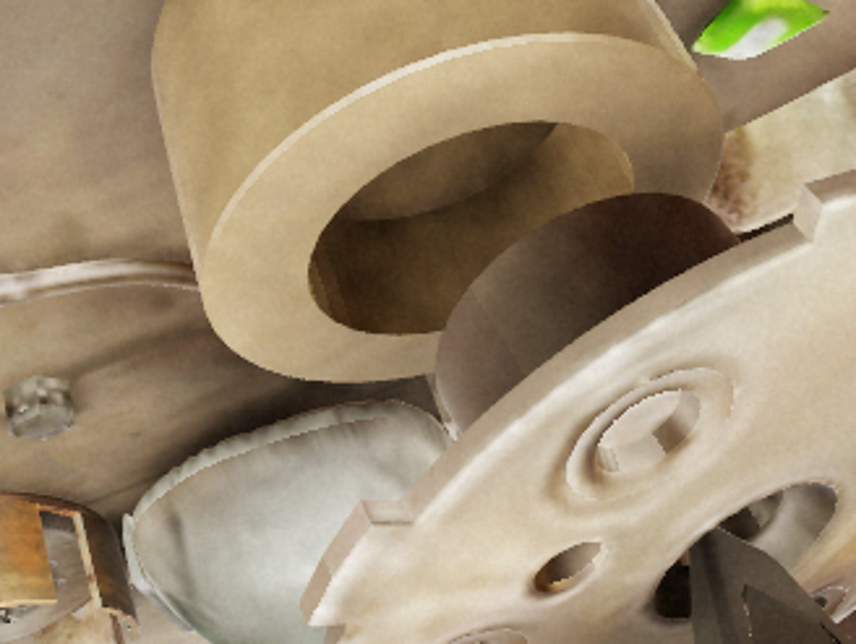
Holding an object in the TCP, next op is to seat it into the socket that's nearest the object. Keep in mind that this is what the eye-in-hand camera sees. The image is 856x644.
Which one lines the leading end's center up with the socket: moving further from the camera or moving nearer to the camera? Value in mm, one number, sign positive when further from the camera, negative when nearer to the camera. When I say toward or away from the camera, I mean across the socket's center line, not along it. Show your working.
Leading end at (590, 323), socket at (475, 239)
Gap along the axis ≈ 20.9 mm
Pushed straight in, it lands at (538, 210)
Its miss has a component of 1.2 px nearer to the camera
Scale that way ≈ 3.41 px/mm
Offset = 1.2 / 3.41 = 0.4 mm
Answer: 0.4

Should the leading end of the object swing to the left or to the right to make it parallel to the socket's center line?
right

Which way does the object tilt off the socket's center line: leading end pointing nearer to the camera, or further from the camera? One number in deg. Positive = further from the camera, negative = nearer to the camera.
12

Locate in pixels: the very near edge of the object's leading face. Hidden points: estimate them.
(544, 219)

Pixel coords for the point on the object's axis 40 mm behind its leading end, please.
(737, 539)

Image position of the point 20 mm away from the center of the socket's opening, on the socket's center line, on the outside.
(520, 348)

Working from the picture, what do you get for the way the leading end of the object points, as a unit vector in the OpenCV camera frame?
[-0.44, -0.75, 0.49]

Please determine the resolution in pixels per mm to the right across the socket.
6.6

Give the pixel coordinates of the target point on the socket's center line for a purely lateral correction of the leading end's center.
(523, 353)
